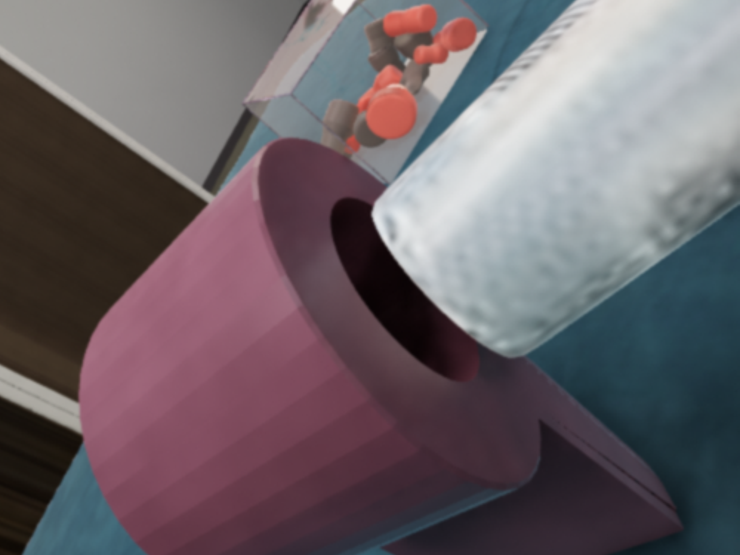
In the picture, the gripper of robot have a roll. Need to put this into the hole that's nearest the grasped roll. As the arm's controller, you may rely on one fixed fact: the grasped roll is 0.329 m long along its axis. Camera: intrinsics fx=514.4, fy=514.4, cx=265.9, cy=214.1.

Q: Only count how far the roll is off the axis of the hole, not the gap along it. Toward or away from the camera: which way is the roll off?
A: Away from the camera
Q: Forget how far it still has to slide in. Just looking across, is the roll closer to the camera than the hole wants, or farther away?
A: farther away
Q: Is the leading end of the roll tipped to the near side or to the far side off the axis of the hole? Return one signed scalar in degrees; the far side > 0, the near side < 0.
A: -7
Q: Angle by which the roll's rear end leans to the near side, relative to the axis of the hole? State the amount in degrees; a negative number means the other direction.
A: -7
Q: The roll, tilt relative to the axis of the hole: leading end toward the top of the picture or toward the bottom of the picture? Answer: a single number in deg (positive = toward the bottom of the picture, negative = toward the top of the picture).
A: 6
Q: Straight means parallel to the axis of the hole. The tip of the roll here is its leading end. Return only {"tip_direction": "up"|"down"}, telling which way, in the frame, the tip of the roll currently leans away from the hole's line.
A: {"tip_direction": "down"}
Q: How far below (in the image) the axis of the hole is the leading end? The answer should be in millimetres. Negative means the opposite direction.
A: 3
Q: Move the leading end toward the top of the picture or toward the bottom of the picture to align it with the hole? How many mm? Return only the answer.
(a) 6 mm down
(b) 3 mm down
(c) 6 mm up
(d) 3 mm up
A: d
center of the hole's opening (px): (405, 280)
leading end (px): (439, 278)
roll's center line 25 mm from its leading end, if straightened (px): (569, 187)
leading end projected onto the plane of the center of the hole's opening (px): (420, 291)
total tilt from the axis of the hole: 9°
